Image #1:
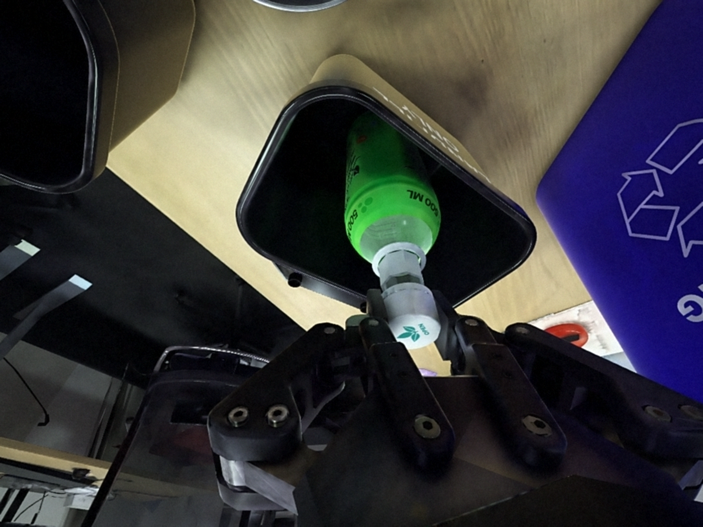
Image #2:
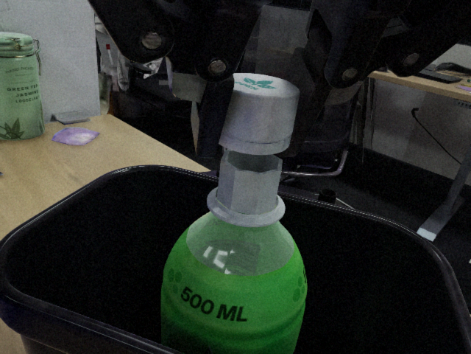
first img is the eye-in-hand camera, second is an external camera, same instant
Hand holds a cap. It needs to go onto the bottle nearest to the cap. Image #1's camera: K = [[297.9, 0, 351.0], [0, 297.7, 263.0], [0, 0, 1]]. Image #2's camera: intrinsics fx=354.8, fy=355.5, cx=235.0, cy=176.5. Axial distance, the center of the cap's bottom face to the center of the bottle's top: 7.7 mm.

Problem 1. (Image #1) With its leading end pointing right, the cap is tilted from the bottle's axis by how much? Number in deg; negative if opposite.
-1
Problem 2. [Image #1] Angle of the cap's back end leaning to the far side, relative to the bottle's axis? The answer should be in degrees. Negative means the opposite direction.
-2
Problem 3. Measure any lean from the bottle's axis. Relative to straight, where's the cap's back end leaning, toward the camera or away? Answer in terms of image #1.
It's leaning toward the camera.
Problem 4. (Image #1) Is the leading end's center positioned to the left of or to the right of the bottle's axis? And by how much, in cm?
0.0 cm
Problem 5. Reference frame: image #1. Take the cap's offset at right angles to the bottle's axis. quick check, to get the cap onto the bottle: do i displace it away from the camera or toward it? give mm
toward the camera, 3 mm
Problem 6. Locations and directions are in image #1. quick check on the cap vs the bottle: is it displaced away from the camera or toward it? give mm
away from the camera, 3 mm
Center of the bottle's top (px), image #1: (402, 287)
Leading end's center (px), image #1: (405, 301)
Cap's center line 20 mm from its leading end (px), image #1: (411, 332)
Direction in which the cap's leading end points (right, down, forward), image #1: [-0.01, -0.67, 0.75]
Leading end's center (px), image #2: (251, 138)
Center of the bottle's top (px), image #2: (252, 159)
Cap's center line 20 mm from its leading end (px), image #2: (258, 85)
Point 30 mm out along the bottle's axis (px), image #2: (263, 80)
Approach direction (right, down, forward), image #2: [-0.11, 0.88, 0.45]
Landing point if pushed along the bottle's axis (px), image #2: (248, 156)
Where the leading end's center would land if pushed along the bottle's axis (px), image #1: (403, 290)
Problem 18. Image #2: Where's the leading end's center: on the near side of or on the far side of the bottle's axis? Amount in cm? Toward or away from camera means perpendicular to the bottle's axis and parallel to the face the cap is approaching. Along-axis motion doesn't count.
Far side, 0.2 cm
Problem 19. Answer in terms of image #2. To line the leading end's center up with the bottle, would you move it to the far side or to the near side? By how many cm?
Near side, 0.2 cm
